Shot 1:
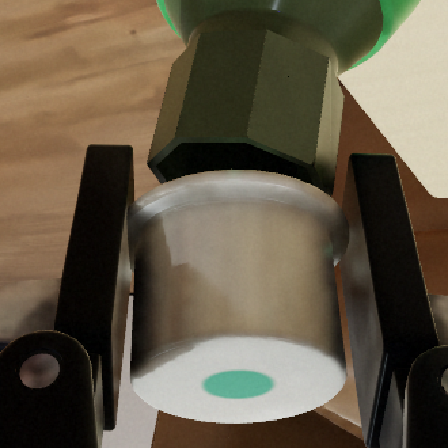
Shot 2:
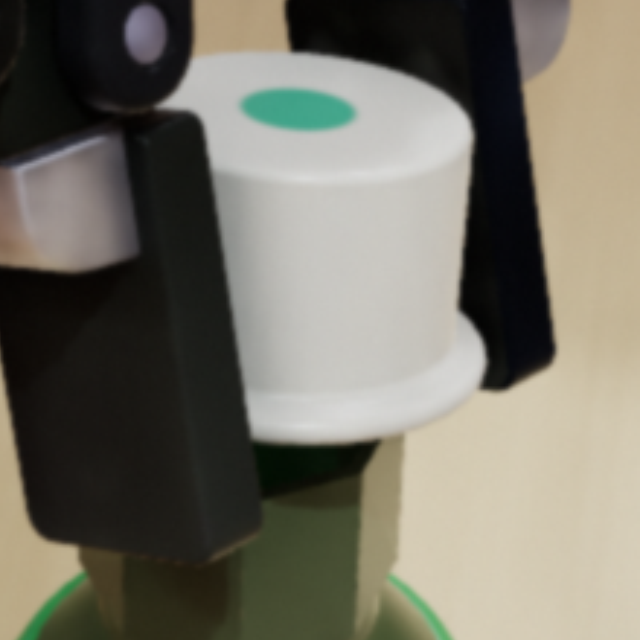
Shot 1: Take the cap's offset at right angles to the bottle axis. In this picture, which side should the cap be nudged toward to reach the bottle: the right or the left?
It should be nudged toward the left.
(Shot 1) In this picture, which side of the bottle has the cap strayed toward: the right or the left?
It has strayed toward the right.
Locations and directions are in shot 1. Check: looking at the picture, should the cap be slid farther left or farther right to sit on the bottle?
Farther left
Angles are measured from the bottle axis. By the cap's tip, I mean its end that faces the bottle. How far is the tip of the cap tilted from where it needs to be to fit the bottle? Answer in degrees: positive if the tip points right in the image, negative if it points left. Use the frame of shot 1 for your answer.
-11.7°
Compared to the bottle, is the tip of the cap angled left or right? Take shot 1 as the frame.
Left.
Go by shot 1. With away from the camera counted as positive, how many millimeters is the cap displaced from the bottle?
4.0 mm
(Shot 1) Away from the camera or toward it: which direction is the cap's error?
Away from the camera.
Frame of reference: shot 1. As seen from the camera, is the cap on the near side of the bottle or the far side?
far
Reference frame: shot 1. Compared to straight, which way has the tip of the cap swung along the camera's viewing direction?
Away from the camera
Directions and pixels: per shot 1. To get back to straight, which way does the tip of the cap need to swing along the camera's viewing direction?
Toward the camera
